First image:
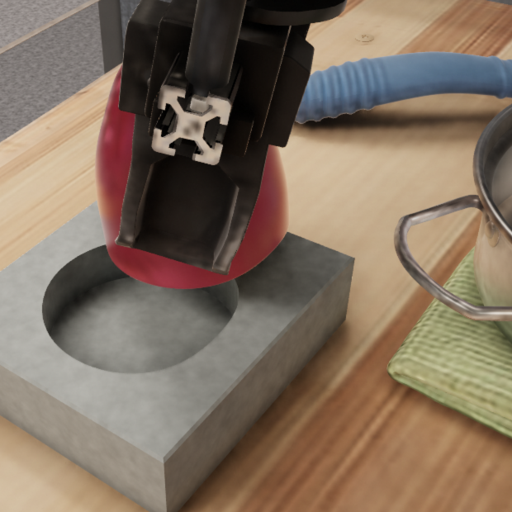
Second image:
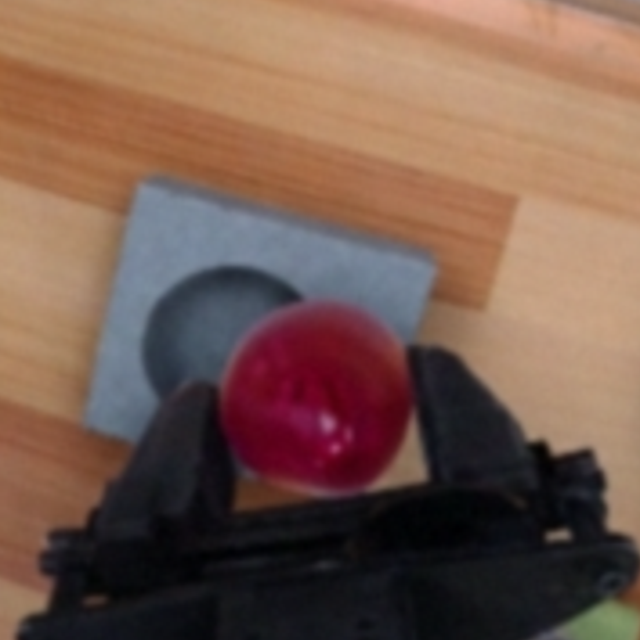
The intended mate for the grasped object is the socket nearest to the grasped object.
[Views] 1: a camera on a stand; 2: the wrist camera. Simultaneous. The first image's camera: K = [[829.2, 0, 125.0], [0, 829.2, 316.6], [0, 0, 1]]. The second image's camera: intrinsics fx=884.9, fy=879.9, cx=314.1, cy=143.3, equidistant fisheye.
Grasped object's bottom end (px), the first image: (196, 231)
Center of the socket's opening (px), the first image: (139, 300)
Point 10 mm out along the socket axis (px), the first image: (136, 264)
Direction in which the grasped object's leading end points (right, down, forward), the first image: [0.15, 0.76, 0.63]
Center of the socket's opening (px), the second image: (232, 354)
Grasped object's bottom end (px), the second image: (319, 388)
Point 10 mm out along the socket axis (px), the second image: (226, 369)
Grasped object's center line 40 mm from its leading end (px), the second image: (312, 444)
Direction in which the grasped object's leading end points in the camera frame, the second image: [0.03, 0.01, 1.00]
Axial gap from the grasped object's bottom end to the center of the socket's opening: 5.5 mm
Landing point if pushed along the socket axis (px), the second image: (320, 379)
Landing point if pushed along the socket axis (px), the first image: (196, 250)
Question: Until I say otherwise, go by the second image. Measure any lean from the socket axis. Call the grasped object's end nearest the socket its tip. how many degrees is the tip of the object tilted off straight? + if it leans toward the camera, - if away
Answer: -6°
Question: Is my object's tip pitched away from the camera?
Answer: Yes.
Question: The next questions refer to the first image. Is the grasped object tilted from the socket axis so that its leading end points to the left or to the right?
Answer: Right
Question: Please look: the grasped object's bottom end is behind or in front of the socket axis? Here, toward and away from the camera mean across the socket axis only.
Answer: Behind
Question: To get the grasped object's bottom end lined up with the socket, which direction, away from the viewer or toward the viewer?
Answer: Toward
